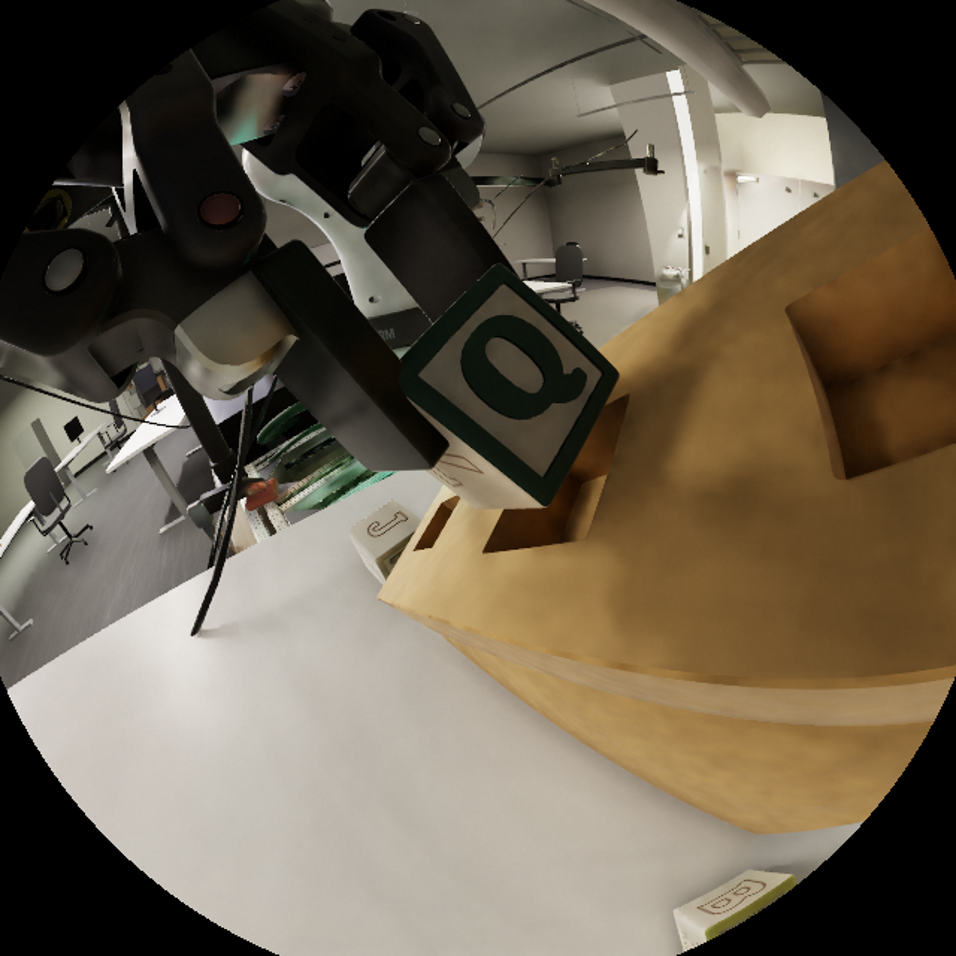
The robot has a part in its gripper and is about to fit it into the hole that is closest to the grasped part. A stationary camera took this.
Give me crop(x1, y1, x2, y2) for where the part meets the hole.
crop(290, 260, 670, 640)
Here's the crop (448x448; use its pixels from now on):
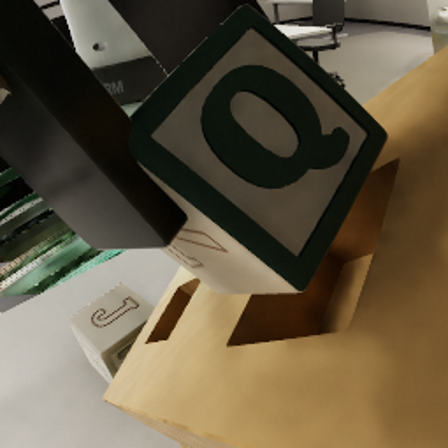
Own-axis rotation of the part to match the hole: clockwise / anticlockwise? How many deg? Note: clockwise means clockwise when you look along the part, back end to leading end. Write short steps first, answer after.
Across its leading end, its midline runs from [254, 297] to [337, 159]
Matched to the hole, that would run from [263, 295] to [328, 165]
So it's rolled about 11° clockwise
Answer: 11 degrees anticlockwise
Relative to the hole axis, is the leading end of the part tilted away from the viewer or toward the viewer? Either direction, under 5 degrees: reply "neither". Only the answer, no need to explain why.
neither
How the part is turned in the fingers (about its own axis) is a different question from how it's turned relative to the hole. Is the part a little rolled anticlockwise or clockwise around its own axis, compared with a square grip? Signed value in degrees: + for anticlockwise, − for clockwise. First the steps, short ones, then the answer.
Across its leading end, its midline runs from [254, 297] to [337, 159]
Square in the fingers, that would run from [262, 295] to [328, 164]
So it's rolled about 10° clockwise
Answer: -10
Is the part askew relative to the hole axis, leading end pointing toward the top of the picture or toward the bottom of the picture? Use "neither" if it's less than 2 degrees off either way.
neither
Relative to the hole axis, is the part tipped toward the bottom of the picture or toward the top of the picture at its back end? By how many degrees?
1 degree up
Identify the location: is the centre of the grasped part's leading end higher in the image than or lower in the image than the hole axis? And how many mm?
3.4 mm higher
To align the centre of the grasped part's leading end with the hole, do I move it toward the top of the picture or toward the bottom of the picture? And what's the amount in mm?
3.4 mm down
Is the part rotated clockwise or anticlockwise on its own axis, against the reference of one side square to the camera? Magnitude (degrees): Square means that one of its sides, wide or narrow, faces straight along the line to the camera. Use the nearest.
28 degrees anticlockwise
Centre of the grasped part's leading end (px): [300, 222]
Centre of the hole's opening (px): [310, 257]
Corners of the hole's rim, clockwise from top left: [289, 217], [401, 154], [347, 330], [224, 347]
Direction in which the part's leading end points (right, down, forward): [0.77, 0.60, 0.23]
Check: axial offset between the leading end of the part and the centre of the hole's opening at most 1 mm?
No
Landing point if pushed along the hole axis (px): [322, 241]
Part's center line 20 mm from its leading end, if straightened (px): [206, 146]
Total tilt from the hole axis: 1 degree
